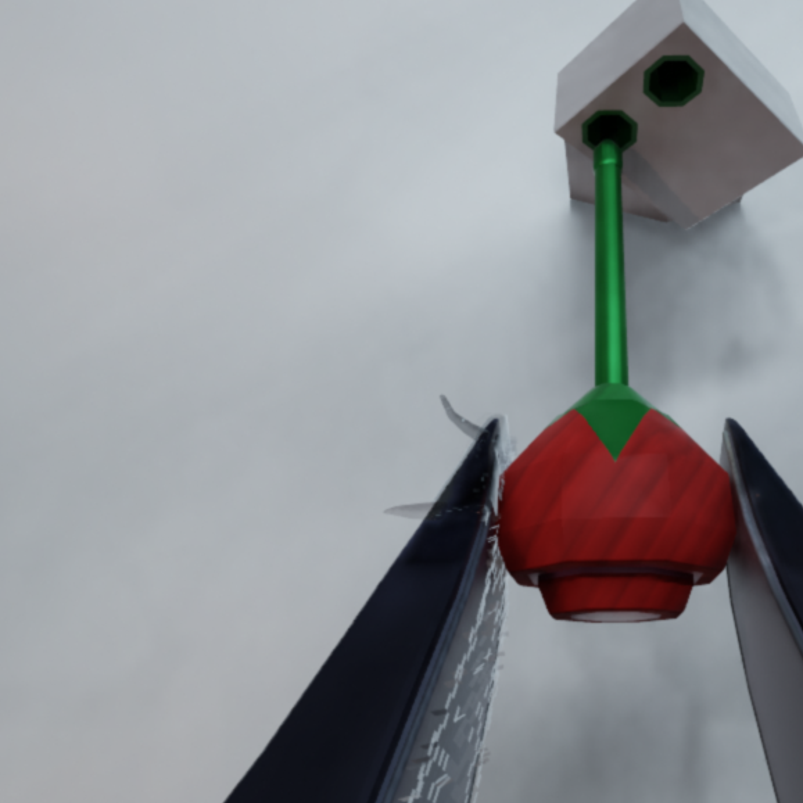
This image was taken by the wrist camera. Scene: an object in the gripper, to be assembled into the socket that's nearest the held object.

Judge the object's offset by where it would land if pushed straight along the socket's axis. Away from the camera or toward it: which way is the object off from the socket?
away
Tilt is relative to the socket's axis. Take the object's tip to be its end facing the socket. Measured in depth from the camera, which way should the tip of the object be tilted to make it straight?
Away from the camera
